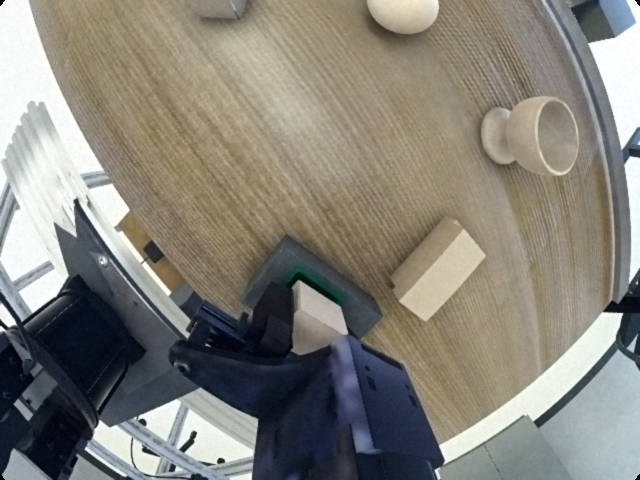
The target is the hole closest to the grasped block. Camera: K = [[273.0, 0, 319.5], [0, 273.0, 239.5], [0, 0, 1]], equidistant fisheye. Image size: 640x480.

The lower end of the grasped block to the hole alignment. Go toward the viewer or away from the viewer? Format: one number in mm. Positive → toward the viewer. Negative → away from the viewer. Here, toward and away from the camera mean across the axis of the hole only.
-1.6
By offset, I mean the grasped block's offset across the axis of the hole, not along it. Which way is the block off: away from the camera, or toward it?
toward
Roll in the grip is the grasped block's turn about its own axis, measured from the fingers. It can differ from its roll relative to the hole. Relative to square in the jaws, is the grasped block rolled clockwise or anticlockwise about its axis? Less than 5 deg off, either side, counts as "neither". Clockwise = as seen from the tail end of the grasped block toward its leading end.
neither
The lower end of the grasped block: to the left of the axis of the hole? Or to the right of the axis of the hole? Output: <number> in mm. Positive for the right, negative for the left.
0.5
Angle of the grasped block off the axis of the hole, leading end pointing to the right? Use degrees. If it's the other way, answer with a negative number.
-1
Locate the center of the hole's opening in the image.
[303, 303]
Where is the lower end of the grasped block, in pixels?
[304, 312]
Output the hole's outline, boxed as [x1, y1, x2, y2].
[267, 270, 339, 332]
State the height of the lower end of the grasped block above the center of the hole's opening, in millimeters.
12.1 mm
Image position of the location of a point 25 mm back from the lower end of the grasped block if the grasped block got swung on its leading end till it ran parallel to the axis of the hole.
[305, 339]
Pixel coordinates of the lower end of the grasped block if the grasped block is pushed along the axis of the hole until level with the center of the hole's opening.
[304, 301]
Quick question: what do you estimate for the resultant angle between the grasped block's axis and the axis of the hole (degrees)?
1 deg
